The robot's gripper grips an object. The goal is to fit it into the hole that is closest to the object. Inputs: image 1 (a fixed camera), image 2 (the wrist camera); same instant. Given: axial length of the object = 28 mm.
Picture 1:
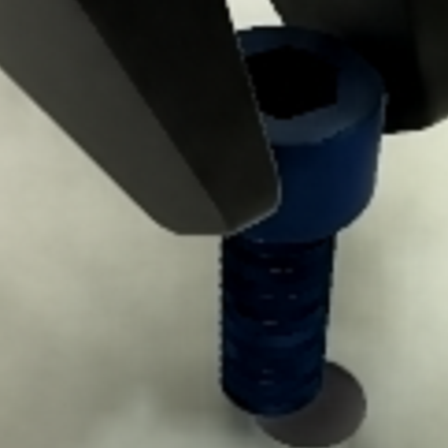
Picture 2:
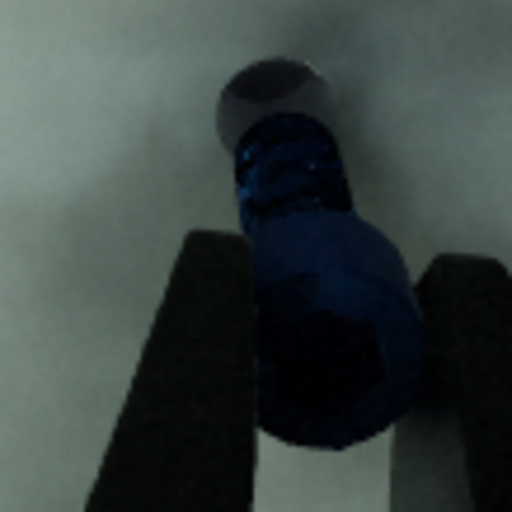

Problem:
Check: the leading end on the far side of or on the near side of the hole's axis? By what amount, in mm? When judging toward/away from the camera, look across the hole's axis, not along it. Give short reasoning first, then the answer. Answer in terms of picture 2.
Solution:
Picture 2: leading end at (286, 158), hole at (277, 115)
Picture 1: leading end at (271, 379), hole at (308, 401)
Let g be the gap along the axis, d the offset away from picture 2's camera, and s the offset to the right in picture 2
s ≈ -0.1 mm
In picture 2 it looks 3.3 mm out along the axis: 0.39 g + 0.92 d = 3.3
In picture 1 it looks 1.3 mm out along the axis: 0.62 g + 0.33 d - 0.71 s = 1.3
Solving: g = 0.1 mm, d = 3.5 mm
Final answer: 3.5 mm to the far side

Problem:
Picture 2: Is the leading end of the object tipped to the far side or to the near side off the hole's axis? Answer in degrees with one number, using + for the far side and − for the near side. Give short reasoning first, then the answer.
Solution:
Leading end at (286, 158)
20 mm back along its center line: (312, 291)
If it were straight, that would be at (314, 282)
The difference has a component of 8.3 px to the far side
At about 13.94 px/mm, that's 8.3 / 13.94 = 0.6 mm
Its rear end leans asin(0.6 / 20) = 2° that way, so its leading end points to the near side
Final answer: -2

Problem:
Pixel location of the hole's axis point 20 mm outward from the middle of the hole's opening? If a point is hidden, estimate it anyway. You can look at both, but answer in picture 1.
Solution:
(329, 214)

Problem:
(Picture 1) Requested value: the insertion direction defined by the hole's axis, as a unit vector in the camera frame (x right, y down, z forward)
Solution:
[-0.11, 0.62, 0.78]

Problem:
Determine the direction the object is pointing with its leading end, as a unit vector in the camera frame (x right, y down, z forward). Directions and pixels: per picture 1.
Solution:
[-0.09, 0.64, 0.76]

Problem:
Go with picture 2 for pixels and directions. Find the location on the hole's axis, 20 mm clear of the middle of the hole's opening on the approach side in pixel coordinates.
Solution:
(304, 233)

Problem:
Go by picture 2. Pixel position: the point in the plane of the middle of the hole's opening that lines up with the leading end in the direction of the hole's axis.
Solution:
(285, 156)

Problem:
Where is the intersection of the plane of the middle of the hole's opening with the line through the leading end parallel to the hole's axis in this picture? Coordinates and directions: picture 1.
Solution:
(271, 381)

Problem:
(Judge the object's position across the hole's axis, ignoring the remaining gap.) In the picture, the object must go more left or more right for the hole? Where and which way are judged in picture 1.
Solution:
More right

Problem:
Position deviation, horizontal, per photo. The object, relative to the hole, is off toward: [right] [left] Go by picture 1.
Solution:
Left
